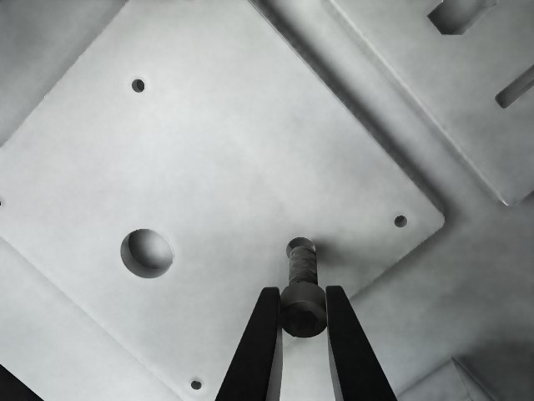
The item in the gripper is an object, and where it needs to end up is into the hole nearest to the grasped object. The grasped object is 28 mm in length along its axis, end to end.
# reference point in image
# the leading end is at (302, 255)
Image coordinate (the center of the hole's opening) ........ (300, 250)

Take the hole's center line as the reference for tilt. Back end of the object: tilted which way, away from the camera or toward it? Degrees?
Away from the camera, 12°
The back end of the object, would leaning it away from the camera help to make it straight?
No
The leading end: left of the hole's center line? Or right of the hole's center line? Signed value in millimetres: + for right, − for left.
+0.6
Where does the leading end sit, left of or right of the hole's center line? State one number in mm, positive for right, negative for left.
+0.6
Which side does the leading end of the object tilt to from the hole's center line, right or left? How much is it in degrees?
left, 1°
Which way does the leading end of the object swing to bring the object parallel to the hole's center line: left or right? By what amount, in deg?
right, 1°
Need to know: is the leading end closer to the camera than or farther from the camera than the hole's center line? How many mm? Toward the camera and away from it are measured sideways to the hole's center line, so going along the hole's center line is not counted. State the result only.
closer, 0.3 mm
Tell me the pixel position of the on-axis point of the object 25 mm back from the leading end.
(303, 311)
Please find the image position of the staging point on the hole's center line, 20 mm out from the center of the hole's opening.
(300, 279)
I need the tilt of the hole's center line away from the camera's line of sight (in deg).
23°
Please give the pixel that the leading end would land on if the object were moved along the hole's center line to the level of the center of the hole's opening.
(303, 249)
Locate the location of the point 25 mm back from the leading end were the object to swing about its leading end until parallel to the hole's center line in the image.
(302, 294)
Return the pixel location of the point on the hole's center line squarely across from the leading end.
(300, 256)
